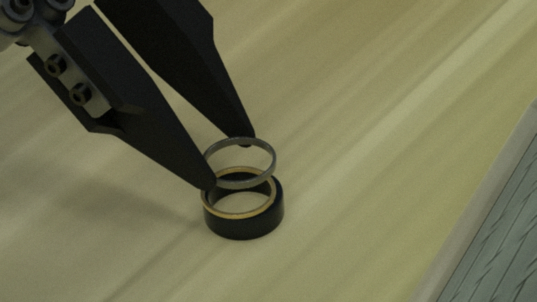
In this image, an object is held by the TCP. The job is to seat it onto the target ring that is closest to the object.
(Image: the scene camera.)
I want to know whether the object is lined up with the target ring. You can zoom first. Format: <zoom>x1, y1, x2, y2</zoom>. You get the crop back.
<zoom>190, 100, 330, 240</zoom>
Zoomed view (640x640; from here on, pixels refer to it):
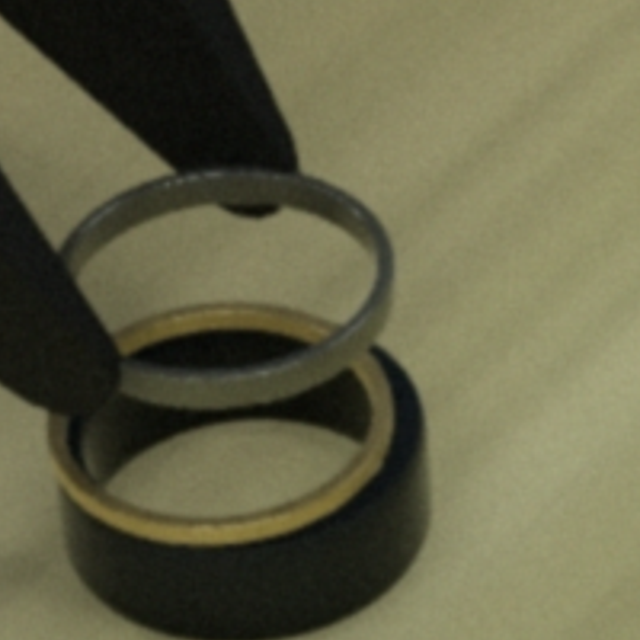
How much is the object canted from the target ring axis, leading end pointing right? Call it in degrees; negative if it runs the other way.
0
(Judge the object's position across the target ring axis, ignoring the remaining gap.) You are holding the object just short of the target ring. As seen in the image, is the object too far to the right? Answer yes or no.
Yes
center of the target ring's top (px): (218, 410)
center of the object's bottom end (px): (224, 300)
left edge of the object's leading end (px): (52, 318)
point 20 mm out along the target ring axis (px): (193, 154)
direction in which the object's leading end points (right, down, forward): [0.07, 0.79, 0.61]
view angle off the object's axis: 52°
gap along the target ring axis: 8.8 mm
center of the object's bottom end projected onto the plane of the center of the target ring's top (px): (235, 411)
